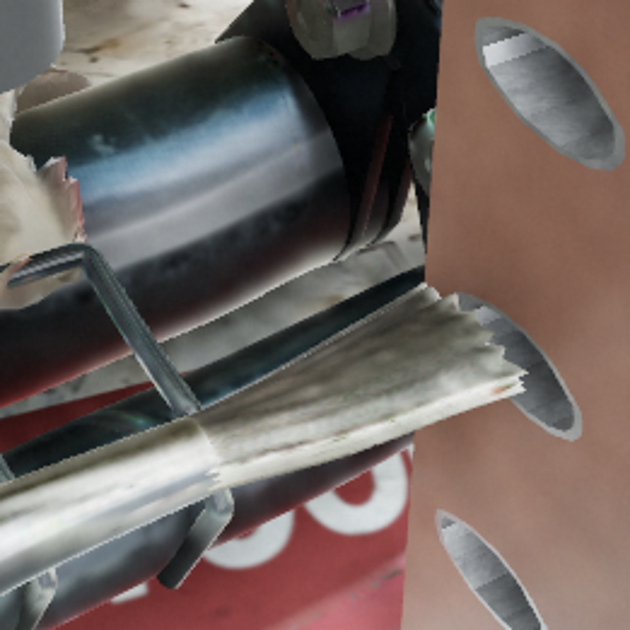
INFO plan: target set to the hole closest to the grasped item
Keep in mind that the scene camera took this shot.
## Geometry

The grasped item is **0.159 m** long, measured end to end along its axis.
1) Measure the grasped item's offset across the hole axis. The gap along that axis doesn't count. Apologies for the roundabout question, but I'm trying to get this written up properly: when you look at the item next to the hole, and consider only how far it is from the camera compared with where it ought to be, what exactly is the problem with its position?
It's too far from the camera
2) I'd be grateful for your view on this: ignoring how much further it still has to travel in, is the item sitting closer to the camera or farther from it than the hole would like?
farther
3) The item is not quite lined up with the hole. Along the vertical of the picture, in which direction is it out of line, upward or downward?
Upward
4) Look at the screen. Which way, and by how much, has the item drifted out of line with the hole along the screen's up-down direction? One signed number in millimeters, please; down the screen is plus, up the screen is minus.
-4 mm
